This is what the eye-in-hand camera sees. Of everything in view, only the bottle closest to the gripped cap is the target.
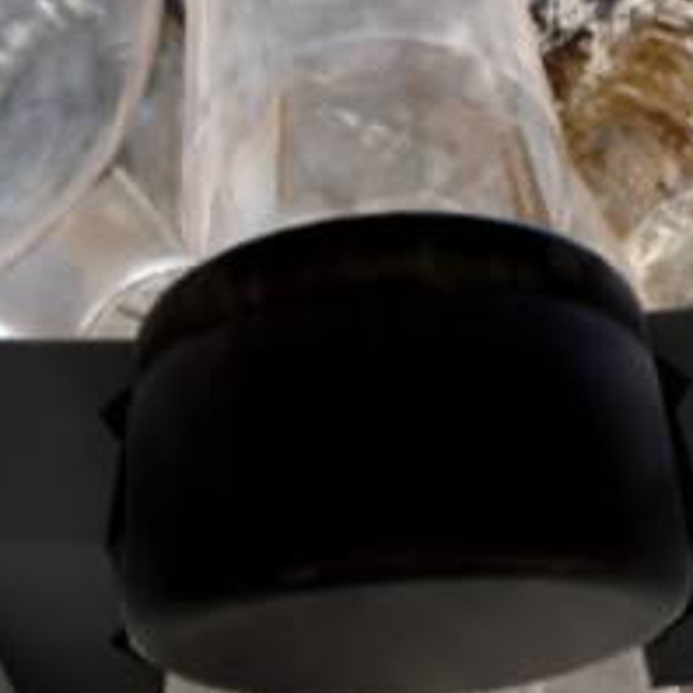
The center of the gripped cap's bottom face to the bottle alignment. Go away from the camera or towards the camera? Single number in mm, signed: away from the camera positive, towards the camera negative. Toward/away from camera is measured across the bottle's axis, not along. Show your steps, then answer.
Leading end at (390, 360), bottle at (390, 327)
Gap along the axis ≈ 6.6 mm
Pushed straight on, it lands at (383, 291)
Its miss has a component of 36.4 px towards the camera
Scale that way ≈ 11.96 px/mm
Offset = 36.4 / 11.96 = 3.0 mm
So: 3.0

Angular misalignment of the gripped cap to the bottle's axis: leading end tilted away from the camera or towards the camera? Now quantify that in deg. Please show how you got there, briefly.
Leading end at (390, 360)
10 mm back along its center line: (401, 518)
If it were straight, that would be at (403, 486)
The difference has a component of 39.5 px away from the camera
At about 12.03 px/mm, that's 39.5 / 12.03 = 3.3 mm
Its rear end leans asin(3.3 / 10) = 19° that way, so its leading end points towards the camera
So: 19 degrees towards

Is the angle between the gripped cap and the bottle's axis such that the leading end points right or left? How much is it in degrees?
2 degrees right
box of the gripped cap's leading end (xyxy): [133, 208, 642, 463]
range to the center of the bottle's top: 7.4 cm
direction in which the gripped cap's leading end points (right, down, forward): [-0.04, -0.76, 0.65]
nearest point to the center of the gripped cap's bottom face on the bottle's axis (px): (397, 396)
